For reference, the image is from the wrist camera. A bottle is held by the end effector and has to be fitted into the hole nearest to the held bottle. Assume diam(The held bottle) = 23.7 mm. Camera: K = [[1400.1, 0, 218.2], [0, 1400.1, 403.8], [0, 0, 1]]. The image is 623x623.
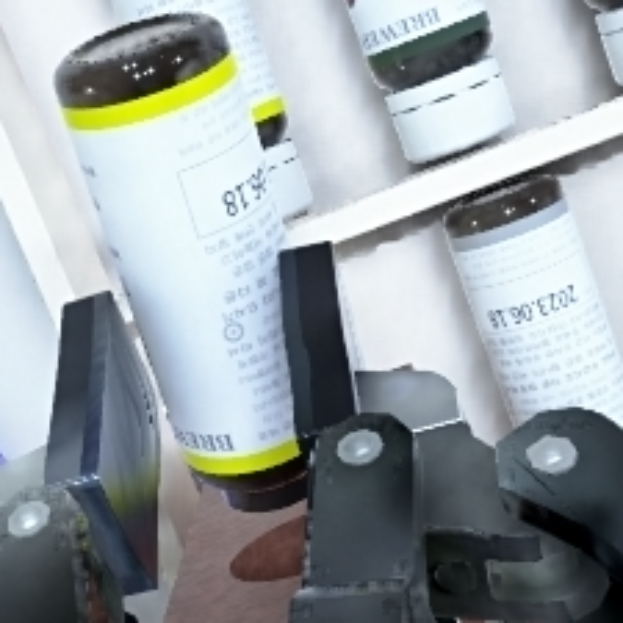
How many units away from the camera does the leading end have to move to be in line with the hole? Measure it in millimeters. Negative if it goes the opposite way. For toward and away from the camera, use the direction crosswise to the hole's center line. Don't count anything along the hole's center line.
-6
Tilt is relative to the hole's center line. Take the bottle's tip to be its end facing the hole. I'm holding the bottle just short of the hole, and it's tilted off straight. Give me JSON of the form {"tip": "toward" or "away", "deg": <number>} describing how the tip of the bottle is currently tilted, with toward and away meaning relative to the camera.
{"tip": "away", "deg": 16}
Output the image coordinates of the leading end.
(275, 481)
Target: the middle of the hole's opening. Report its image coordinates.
(313, 539)
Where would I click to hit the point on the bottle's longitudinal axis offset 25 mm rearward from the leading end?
(229, 337)
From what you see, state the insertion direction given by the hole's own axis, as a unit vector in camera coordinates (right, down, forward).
[0.35, 0.91, 0.20]
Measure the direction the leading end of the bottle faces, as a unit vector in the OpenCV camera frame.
[0.28, 0.84, 0.46]
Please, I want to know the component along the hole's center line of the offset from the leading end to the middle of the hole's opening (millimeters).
9
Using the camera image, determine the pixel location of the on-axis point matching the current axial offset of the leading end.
(292, 486)
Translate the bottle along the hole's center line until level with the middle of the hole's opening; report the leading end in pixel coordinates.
(295, 533)
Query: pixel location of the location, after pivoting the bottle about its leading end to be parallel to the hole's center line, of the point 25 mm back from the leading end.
(216, 327)
